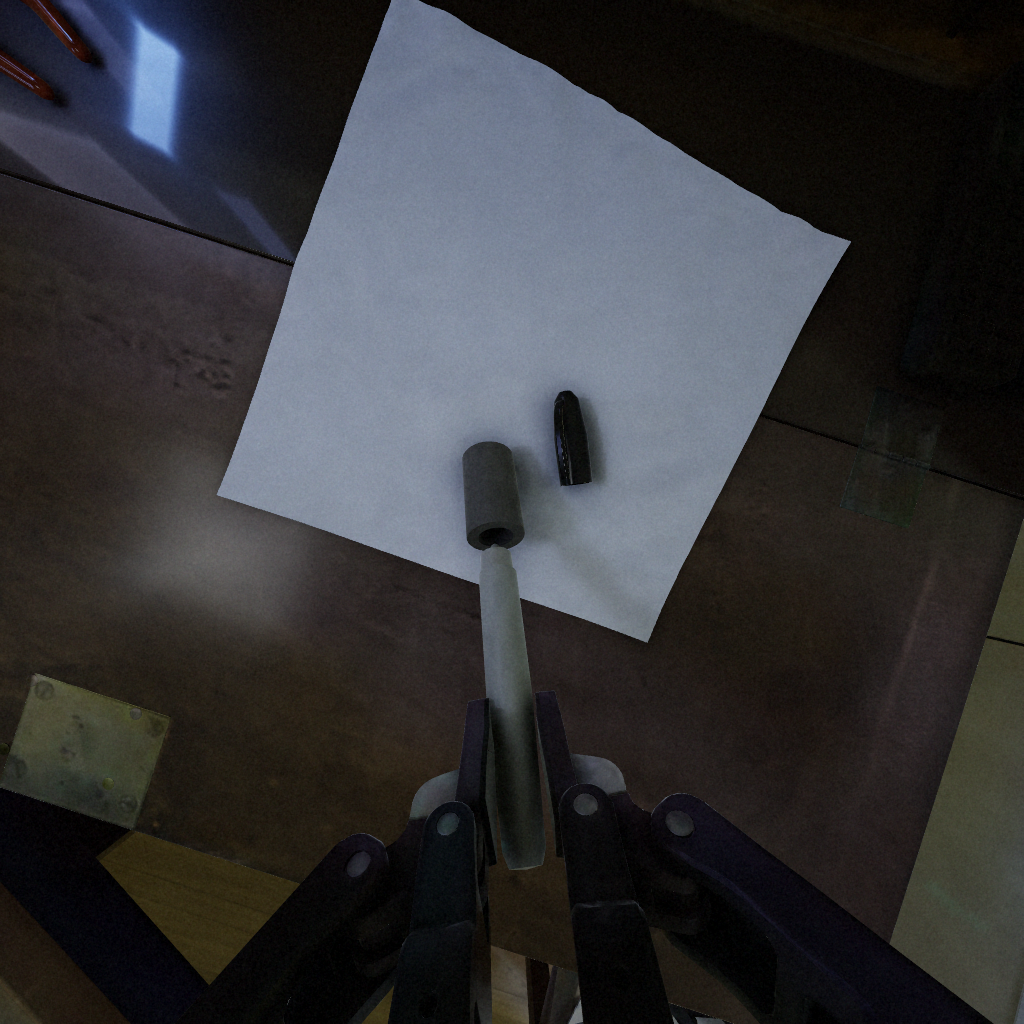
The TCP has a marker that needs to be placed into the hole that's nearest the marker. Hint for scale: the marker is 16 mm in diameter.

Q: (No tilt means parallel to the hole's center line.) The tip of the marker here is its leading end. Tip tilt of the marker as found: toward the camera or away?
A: As found, the tip is tilted 8° away from the camera.
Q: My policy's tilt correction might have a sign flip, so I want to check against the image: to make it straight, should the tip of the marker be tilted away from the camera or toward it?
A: The tip should be tilted toward the camera.
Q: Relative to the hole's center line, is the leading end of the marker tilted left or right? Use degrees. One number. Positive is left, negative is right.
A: 0
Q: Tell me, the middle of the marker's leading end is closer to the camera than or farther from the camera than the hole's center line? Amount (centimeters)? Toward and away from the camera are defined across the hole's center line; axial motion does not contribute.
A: 0.37 cm closer
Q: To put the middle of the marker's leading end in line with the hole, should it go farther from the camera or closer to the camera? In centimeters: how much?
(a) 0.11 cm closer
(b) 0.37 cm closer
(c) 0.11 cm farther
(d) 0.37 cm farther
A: d
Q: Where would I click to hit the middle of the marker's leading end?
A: [494, 544]
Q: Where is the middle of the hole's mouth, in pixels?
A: [496, 537]
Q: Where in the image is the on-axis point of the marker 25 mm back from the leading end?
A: [499, 593]
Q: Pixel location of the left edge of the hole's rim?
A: [478, 539]
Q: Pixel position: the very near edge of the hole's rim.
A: [495, 527]
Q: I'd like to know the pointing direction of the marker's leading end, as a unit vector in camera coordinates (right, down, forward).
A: [-0.10, -0.74, 0.67]
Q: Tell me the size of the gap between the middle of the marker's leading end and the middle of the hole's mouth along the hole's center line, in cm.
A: 0.60
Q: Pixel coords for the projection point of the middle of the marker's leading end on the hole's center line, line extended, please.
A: [497, 548]
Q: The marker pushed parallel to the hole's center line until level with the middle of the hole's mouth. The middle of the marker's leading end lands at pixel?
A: [493, 533]
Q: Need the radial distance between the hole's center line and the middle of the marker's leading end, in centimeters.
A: 0.38
